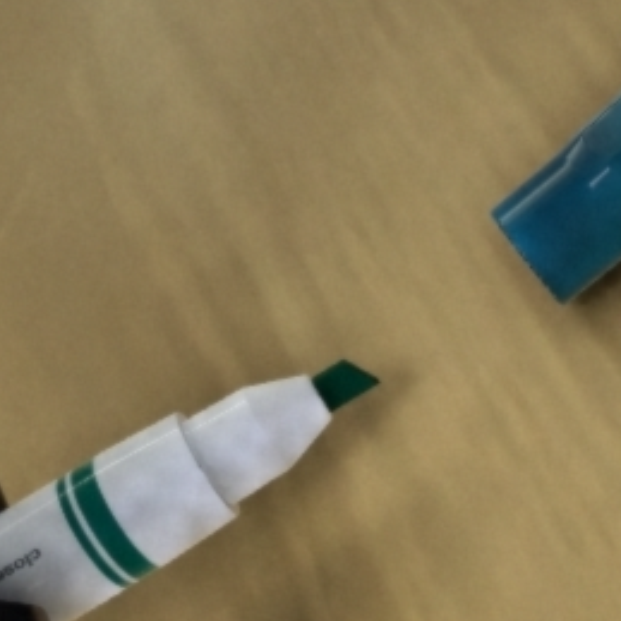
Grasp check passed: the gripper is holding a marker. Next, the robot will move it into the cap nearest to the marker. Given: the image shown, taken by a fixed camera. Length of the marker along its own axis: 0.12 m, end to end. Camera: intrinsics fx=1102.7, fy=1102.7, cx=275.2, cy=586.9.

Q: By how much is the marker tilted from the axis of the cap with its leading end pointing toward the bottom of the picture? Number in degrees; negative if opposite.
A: 9

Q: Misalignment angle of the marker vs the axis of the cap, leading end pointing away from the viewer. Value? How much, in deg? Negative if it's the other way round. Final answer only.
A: 8

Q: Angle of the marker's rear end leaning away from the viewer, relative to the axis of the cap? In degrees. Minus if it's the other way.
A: -8
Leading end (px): x=373, y=371
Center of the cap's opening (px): x=525, y=260
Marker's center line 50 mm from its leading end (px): x=54, y=564
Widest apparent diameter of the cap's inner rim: 107 px
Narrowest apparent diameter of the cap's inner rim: 2 px
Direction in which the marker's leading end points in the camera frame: [0.85, -0.49, -0.17]
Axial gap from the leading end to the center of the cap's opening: 22.7 mm
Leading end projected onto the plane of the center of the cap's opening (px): x=518, y=251
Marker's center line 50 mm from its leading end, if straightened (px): x=103, y=597
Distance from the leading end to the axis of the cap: 1.6 mm
